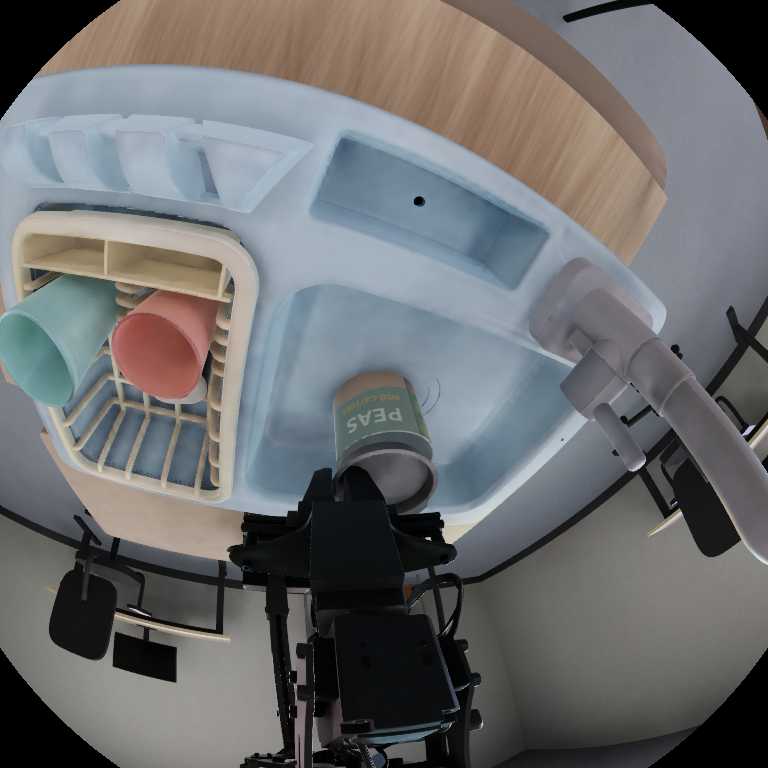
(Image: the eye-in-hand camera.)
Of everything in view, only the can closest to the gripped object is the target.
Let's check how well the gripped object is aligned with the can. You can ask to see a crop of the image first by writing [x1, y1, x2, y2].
[300, 370, 500, 570]
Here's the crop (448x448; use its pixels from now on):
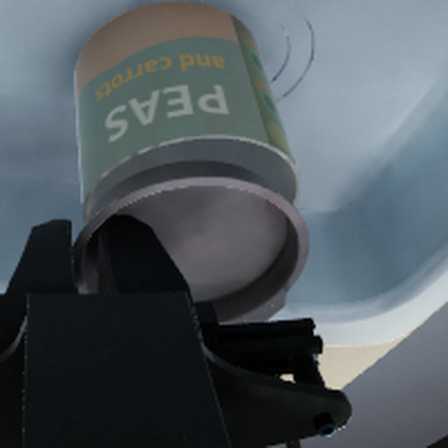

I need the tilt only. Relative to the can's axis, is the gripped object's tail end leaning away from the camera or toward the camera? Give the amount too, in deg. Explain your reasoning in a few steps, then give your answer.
If it were straight, the gripped object would be seen about 58° from end-on
It's seen about 48° from end-on
Its tail end leans 58 - 48 = 10° toward the camera, so its leading end points away from the camera
=> Toward, 10°

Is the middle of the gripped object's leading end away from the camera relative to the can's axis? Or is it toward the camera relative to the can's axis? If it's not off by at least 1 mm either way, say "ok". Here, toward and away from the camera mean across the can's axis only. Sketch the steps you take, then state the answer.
Leading end at (186, 238), can at (193, 207)
Gap along the axis ≈ 6.7 mm
Pushed straight in, it lands at (183, 219)
Its miss has a component of 10.2 px away from the camera
Scale that way ≈ 1.91 px/mm
Offset = 10.2 / 1.91 = 5.3 mm
=> Away
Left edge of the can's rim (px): (87, 224)
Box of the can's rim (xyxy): [86, 138, 297, 262]
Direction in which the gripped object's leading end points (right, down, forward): [-0.13, -0.51, 0.85]
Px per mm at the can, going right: 3.5
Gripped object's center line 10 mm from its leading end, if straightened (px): (192, 268)
